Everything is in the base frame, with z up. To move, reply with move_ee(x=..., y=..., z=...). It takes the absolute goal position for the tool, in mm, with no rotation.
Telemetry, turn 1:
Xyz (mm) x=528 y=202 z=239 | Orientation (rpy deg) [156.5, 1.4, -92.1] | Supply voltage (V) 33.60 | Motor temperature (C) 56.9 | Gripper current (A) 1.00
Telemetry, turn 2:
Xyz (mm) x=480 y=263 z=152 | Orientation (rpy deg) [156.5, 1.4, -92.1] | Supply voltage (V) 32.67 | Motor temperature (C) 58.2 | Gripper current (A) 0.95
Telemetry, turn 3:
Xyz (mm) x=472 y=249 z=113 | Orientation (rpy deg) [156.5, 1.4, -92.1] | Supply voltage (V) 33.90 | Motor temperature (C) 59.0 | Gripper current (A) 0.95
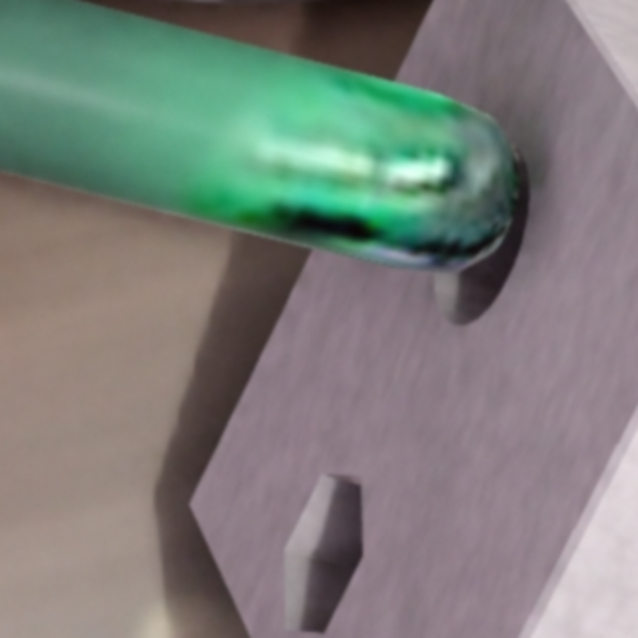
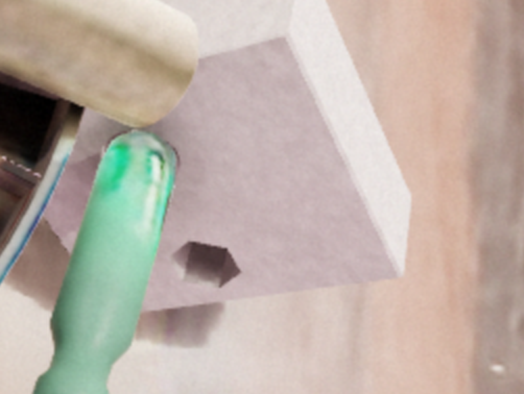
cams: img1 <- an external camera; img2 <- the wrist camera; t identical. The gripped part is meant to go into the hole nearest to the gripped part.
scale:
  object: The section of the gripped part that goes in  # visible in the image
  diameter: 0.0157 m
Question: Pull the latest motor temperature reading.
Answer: 59.0 C
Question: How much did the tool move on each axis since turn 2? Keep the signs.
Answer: x=-8 y=-14 z=-39
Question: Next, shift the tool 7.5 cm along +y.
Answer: move_ee(x=472, y=324, z=113)
